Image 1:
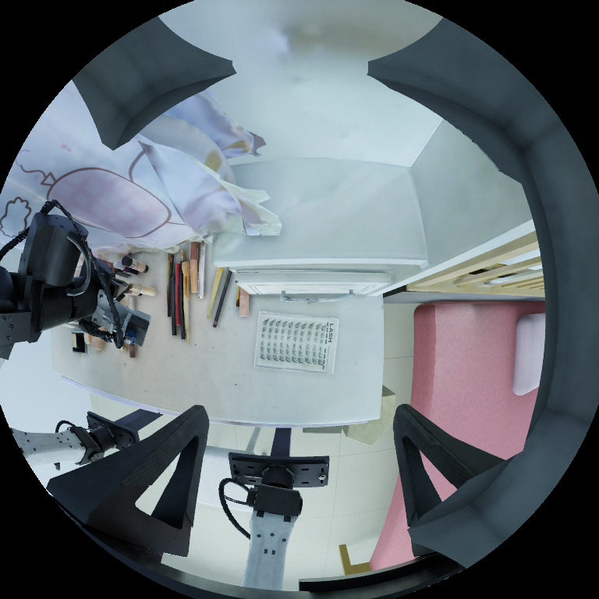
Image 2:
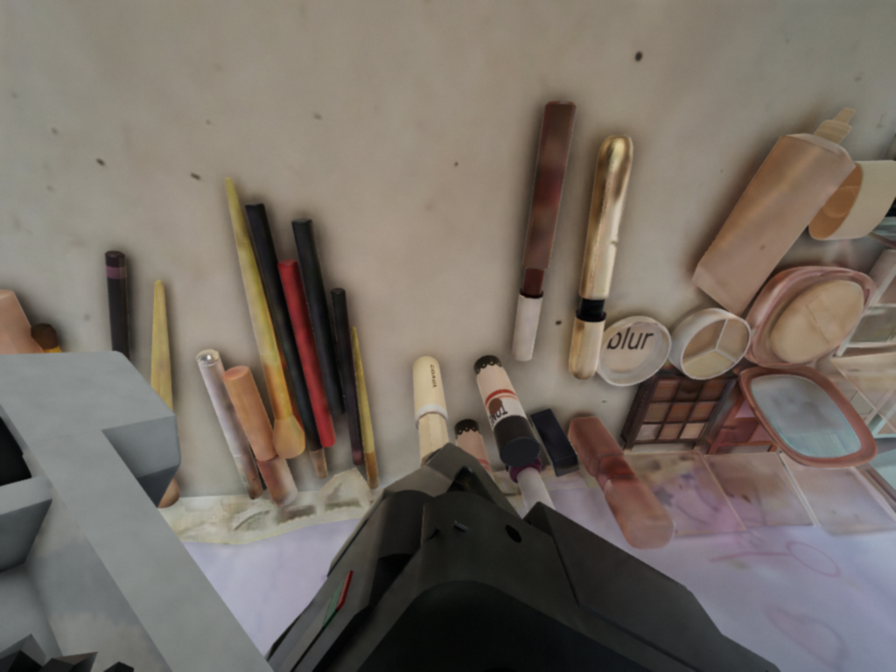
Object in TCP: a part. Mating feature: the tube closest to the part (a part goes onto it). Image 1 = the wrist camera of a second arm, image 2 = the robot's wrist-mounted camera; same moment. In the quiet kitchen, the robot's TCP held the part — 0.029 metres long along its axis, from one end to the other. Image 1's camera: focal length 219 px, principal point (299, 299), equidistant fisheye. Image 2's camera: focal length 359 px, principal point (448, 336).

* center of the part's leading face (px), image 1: (127, 288)
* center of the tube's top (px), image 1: (130, 286)
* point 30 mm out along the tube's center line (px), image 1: (119, 283)
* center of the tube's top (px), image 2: (436, 462)
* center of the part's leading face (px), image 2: (445, 461)
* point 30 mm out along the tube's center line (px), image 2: (443, 524)
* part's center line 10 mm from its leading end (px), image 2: (452, 479)
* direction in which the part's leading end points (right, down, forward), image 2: [-0.32, -0.42, 0.85]
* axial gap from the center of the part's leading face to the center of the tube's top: 5 mm
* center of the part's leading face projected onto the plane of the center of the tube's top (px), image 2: (444, 453)
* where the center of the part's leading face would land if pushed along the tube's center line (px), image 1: (128, 289)
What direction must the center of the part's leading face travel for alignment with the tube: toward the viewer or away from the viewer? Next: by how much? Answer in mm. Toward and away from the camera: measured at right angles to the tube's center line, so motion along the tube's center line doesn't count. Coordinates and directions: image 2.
away, 5 mm
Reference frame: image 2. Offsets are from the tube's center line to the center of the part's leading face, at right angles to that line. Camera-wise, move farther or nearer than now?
Farther
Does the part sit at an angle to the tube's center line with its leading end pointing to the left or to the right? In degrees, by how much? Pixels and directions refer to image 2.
left, 12°
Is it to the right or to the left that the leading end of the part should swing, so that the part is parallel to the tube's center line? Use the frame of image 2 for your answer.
right
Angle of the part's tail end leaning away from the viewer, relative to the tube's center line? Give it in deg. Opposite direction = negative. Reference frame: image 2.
-1
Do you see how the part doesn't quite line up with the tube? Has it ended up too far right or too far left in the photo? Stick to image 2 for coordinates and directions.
It's ended up too far right.
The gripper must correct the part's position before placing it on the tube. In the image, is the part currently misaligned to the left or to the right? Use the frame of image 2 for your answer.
To the right
